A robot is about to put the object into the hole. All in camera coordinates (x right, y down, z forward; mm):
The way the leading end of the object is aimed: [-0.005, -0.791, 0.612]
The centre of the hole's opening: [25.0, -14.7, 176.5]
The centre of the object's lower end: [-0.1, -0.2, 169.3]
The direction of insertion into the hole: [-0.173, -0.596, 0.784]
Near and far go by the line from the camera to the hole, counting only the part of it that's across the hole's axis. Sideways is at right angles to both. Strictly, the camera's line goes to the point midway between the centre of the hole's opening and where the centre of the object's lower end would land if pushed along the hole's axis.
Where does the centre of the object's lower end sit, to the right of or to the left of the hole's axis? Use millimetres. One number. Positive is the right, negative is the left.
-28.0
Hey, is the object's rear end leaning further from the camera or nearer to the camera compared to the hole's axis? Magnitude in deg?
Further, 11°
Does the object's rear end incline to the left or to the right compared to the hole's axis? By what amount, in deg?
Left, 14°
